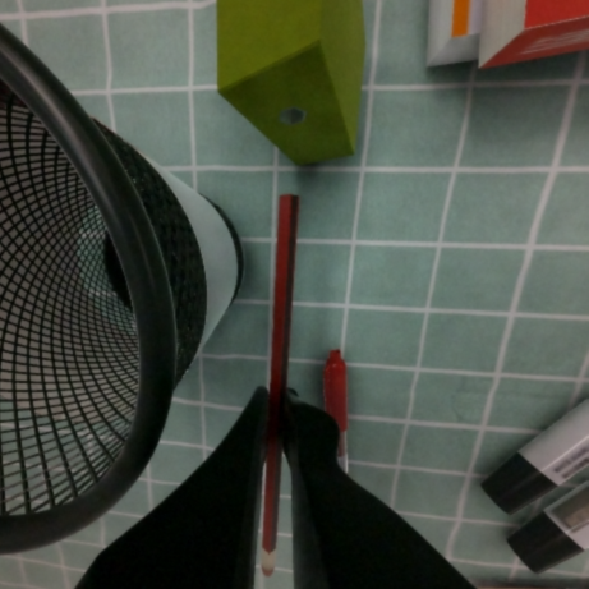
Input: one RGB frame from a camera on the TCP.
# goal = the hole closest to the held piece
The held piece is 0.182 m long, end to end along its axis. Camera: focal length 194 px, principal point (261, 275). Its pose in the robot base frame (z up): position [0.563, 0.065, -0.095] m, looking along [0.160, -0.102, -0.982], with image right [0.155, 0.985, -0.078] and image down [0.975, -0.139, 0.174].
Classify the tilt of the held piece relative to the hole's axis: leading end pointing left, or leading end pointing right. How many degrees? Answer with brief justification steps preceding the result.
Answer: Leading end at (288, 196)
50 mm back along its center line: (281, 328)
If it were straight, that would be at (282, 327)
The difference has a component of 0.9 px left
At about 2.5 px/mm, that's 0.9 / 2.5 = 0.4 mm
Its rear end leans asin(0.4 / 50) = 0° that way
Answer: 0°

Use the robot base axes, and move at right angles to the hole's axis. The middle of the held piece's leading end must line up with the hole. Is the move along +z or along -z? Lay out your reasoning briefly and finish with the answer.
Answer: Move right ≈ -0.2 mm, along [0.18, 0.98, 0.05]
Move to the far side ≈ 1.6 mm, along [0.01, 0.04, -1.00]
z: -0.2 × 0.05 + 1.6 × -1.0 = -1.6 mm
Answer: -z

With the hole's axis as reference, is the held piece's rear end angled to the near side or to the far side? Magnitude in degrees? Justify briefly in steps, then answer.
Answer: Leading end at (288, 196)
50 mm back along its center line: (281, 328)
If it were straight, that would be at (282, 327)
The difference has a component of 0.3 px to the near side
At about 1.08 px/mm, that's 0.3 / 1.08 = 0.3 mm
Its rear end leans asin(0.3 / 50) = 0° that way
Answer: 0°

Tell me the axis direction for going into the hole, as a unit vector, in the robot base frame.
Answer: [-0.98, 0.18, 0.00]

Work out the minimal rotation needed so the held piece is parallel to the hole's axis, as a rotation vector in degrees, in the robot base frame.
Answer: [0, 0, 0]

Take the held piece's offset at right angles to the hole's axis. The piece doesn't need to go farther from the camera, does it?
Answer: Yes, it does.

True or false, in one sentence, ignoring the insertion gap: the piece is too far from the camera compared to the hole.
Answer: False, it is not too far from the camera.
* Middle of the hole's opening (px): (292, 116)
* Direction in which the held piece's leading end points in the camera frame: [0.04, -0.98, -0.17]
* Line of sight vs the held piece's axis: 78°
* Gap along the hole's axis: 26.3 mm
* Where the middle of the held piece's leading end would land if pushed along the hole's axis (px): (293, 113)
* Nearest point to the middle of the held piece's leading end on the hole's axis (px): (288, 197)
